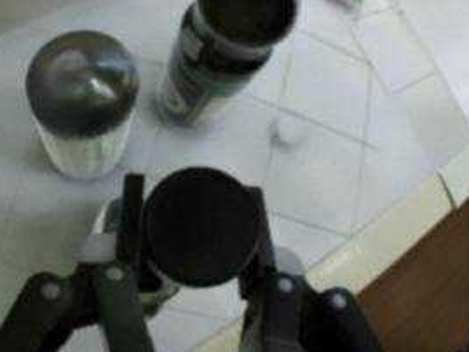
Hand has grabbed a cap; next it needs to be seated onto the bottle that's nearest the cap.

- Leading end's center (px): (194, 231)
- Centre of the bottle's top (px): (148, 257)
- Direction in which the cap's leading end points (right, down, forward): [-0.26, 0.18, 0.95]
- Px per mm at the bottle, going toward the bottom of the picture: 2.4
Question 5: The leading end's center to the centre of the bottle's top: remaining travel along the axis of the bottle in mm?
Unclear when looking along the axis: roughly 23 to 41 mm. A side view would help.
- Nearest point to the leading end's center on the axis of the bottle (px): (157, 256)
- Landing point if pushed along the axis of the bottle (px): (178, 237)
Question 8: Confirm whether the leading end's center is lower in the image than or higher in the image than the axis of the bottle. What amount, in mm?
9.0 mm higher
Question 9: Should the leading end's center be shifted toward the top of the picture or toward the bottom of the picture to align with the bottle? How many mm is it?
9.0 mm down
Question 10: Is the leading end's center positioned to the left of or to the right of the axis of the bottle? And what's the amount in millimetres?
12.8 mm right
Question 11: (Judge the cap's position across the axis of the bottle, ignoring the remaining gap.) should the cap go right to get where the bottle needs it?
no
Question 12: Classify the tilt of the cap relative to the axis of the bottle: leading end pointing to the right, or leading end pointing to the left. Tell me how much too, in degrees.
2° right
